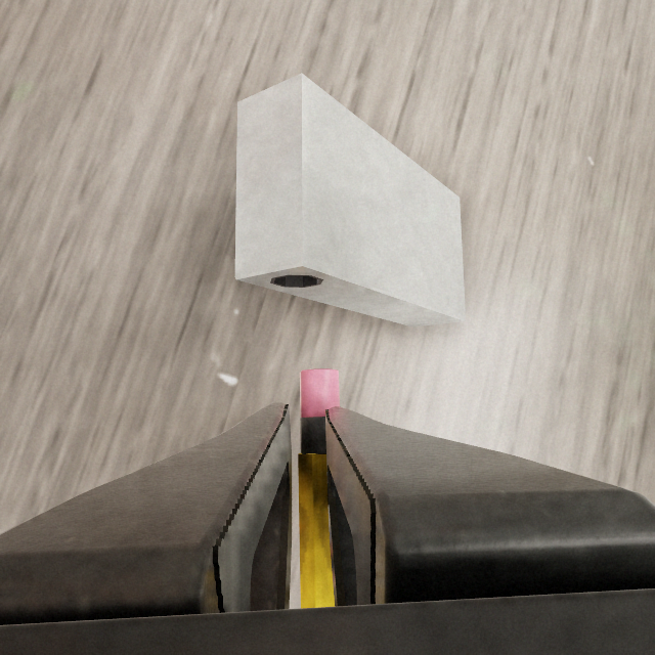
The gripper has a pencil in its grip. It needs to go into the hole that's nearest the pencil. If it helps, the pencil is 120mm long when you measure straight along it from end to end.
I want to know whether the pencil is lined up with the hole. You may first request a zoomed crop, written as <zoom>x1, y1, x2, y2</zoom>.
<zoom>90, 260, 410, 580</zoom>
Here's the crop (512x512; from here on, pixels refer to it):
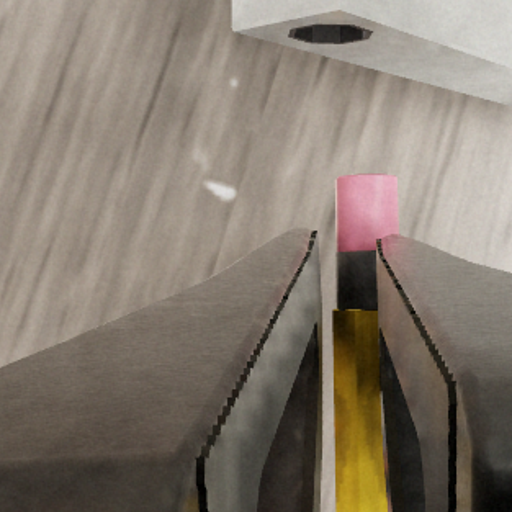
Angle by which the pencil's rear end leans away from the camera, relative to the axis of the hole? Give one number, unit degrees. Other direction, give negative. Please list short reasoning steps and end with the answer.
If it were straight, the pencil would be seen about 85° from end-on
It's seen about 84° from end-on
Its rear end leans 85 - 84 = 1° closer to the camera, so its leading end points farther from the camera
So: -1
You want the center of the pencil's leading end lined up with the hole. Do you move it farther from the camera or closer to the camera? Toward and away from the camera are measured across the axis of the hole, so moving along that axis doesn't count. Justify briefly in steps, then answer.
Leading end at (365, 176), hole at (330, 34)
Gap along the axis ≈ 16.3 mm
Pushed straight in, it lands at (364, 49)
Its miss has a component of 14.8 px farther from the camera
Scale that way ≈ 1.87 px/mm
Offset = 14.8 / 1.87 = 7.9 mm
So: Closer
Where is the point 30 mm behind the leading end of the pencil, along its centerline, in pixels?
(371, 427)
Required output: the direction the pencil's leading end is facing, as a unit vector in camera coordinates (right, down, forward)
[-0.03, -0.98, 0.17]
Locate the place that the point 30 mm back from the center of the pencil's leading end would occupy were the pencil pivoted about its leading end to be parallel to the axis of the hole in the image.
(368, 426)
